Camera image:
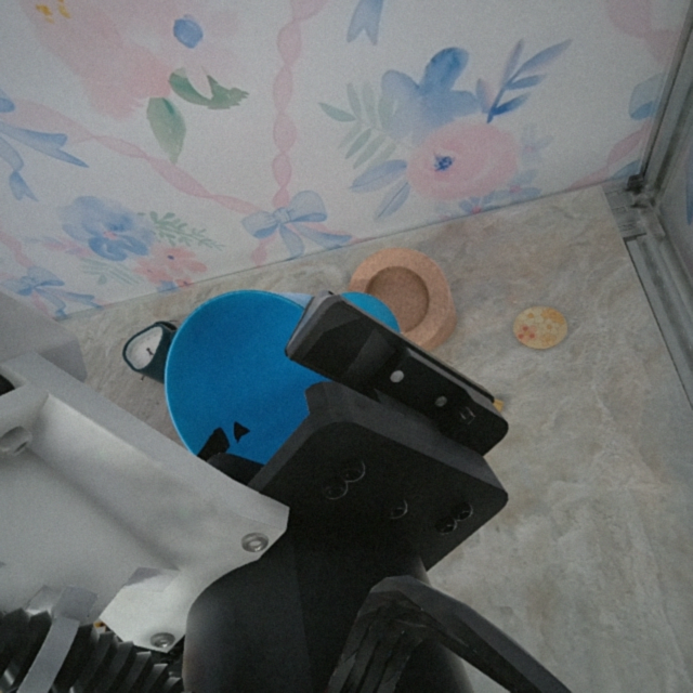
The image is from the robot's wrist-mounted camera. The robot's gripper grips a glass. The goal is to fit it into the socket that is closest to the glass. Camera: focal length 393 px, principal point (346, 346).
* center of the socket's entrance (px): (395, 300)
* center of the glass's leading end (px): (354, 339)
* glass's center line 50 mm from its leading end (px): (335, 349)
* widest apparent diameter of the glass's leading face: 94 px
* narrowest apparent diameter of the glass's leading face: 90 px
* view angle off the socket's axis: 14°
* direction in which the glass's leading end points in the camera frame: [0.27, -0.14, 0.95]
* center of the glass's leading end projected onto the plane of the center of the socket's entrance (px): (399, 315)
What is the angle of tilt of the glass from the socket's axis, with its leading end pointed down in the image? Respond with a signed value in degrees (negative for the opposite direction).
3
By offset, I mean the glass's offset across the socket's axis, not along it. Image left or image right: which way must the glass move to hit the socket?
Image left
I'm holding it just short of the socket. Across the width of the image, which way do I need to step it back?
To the left.
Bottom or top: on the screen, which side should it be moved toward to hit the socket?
top
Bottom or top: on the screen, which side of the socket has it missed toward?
bottom
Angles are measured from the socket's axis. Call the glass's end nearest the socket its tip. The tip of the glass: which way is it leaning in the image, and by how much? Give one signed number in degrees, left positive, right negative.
5°
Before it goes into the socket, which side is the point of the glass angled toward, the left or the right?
It's angled toward the left.
